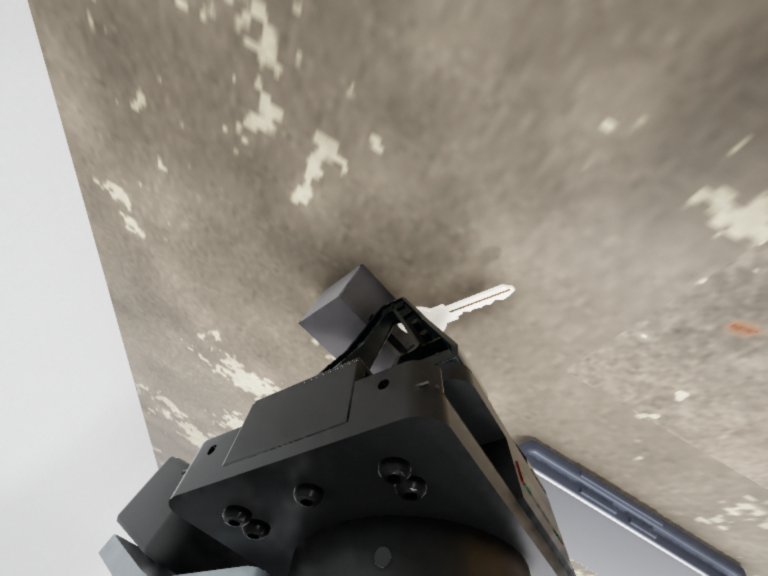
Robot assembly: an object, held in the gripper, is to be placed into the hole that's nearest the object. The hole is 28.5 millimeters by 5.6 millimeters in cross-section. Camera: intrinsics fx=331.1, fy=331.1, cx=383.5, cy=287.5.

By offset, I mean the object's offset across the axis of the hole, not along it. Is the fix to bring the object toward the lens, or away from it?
Toward the lens, 7 mm.
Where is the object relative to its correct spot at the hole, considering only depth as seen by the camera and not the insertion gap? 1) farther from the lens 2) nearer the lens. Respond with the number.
1
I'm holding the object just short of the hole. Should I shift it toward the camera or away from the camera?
I should shift it toward the camera.
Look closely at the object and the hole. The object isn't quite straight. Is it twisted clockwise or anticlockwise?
anticlockwise
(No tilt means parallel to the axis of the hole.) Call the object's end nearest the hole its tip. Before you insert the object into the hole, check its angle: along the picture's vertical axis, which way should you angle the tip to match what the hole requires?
Down
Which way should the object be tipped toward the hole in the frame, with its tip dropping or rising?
dropping
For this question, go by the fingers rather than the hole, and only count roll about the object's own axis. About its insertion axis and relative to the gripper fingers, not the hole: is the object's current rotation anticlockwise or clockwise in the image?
anticlockwise
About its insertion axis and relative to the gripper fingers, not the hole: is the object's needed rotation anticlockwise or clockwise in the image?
clockwise
